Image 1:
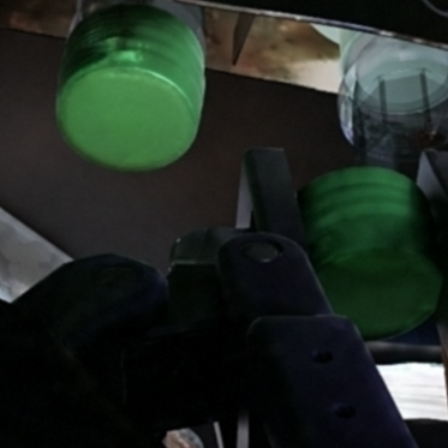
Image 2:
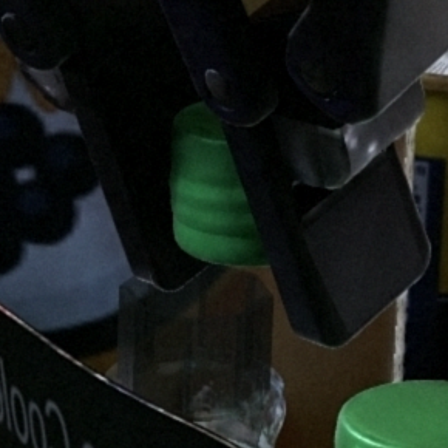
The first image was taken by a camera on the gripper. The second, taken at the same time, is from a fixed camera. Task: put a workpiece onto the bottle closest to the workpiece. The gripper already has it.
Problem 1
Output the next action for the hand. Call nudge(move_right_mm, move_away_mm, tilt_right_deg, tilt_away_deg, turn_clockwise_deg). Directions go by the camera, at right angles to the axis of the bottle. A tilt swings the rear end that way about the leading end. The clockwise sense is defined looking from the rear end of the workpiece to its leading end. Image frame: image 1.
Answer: nudge(10.9, -1.0, -5, -1, 0)
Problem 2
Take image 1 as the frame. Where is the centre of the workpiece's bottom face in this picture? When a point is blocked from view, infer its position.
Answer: (354, 217)
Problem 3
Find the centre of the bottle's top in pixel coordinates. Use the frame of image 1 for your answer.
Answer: (414, 166)
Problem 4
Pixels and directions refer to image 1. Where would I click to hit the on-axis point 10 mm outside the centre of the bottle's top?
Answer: (418, 207)
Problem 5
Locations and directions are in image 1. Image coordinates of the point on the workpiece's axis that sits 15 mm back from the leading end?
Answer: (366, 286)
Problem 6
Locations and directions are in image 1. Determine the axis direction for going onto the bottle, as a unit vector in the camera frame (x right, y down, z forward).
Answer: [0.06, -0.72, 0.69]
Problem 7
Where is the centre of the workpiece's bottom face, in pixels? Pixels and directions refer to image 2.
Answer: (269, 238)
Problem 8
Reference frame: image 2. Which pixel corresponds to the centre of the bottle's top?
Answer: (196, 290)
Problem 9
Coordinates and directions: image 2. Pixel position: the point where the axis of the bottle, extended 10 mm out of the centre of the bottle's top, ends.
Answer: (197, 223)
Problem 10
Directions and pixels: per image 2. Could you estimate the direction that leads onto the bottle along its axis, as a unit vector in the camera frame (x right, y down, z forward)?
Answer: [-0.04, 0.92, 0.38]
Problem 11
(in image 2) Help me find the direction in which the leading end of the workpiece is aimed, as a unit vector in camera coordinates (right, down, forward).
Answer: [0.03, 0.94, 0.33]
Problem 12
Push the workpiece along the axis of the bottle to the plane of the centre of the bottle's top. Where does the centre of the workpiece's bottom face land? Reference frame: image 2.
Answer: (266, 307)
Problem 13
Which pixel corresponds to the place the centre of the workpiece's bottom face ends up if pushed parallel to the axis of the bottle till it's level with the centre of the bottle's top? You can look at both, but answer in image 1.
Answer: (352, 175)
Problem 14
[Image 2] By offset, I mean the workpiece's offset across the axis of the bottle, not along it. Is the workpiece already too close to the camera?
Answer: Yes
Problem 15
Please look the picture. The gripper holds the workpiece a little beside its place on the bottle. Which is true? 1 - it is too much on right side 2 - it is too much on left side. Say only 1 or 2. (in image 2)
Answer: 1
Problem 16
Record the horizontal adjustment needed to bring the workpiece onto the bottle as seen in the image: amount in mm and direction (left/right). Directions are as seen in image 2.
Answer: 9.7 mm left
